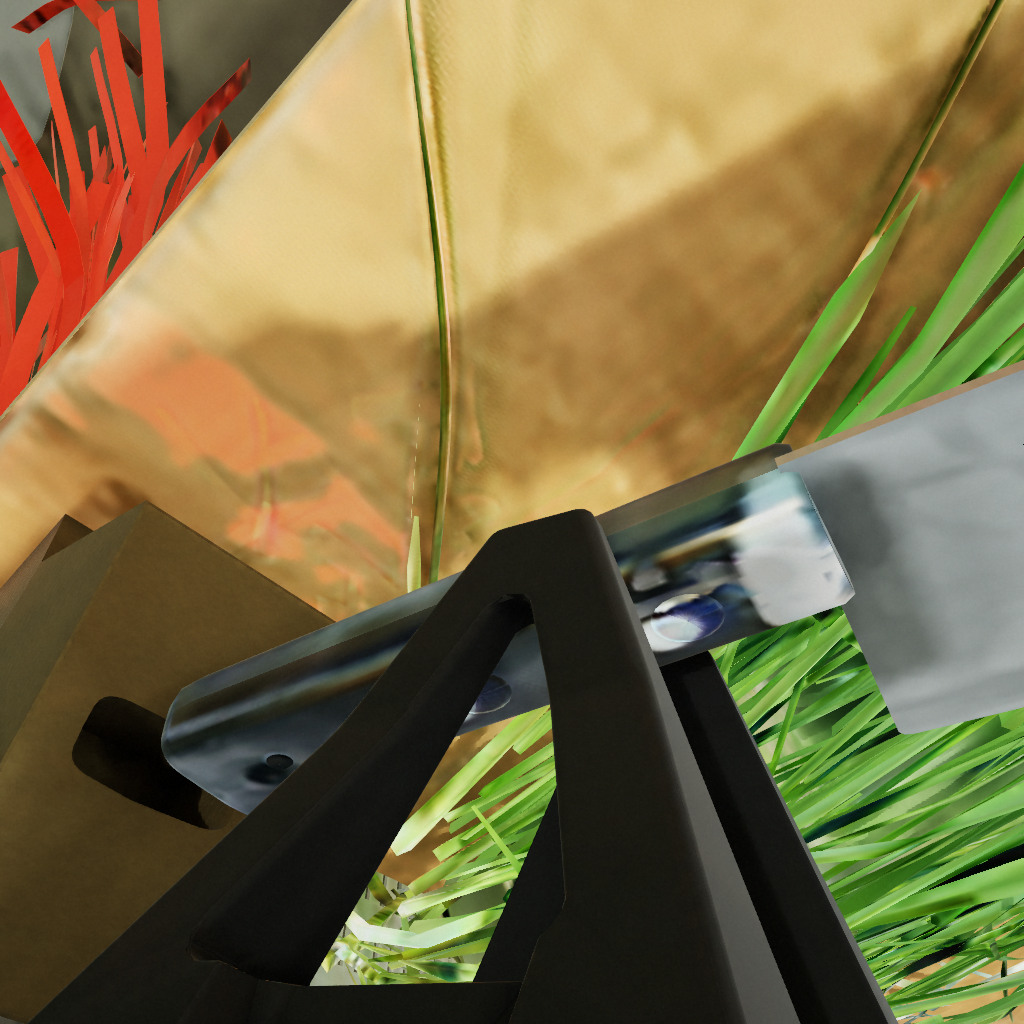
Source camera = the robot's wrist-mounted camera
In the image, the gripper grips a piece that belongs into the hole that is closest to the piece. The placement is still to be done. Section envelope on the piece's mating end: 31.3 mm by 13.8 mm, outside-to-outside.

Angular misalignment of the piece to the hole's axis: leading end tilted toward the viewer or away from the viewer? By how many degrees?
Toward, 25°

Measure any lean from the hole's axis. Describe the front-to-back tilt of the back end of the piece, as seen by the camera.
Leaning away from the camera

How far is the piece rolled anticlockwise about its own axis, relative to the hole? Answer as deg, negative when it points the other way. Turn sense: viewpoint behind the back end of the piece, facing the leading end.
-1

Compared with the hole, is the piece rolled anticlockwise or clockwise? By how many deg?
Clockwise, 1°

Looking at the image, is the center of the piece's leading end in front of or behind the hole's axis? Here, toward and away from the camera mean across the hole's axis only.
In front

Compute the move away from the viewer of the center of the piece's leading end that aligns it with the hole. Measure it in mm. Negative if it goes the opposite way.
5.4
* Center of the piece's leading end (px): (195, 761)
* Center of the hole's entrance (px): (164, 766)
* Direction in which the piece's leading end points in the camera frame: [-0.91, 0.31, 0.27]
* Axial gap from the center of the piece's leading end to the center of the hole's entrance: 21.6 mm
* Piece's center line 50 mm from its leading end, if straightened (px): (391, 724)
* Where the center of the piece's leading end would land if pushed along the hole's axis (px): (135, 773)
